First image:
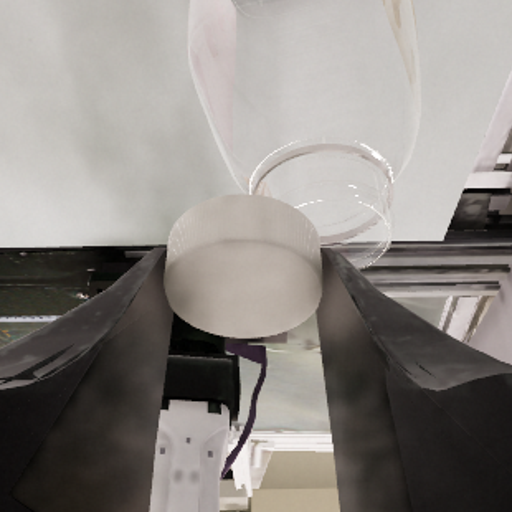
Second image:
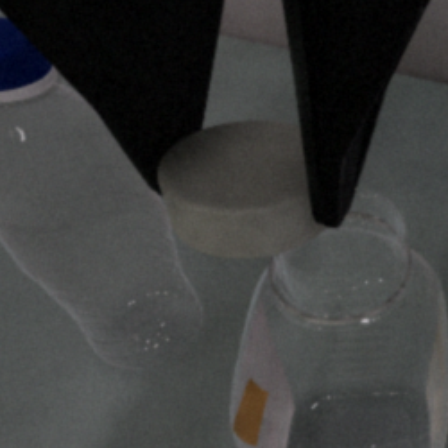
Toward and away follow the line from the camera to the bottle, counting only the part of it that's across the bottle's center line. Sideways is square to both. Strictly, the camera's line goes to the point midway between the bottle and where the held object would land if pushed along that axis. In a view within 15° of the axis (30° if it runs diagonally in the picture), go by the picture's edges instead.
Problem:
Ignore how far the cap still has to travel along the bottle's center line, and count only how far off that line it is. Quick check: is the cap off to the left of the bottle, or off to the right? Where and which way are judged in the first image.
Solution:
It's off to the left.
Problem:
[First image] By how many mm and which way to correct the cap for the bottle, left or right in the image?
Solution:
23.2 mm right
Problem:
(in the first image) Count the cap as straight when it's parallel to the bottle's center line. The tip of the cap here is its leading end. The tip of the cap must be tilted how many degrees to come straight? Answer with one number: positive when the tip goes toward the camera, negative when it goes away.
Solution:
+6°
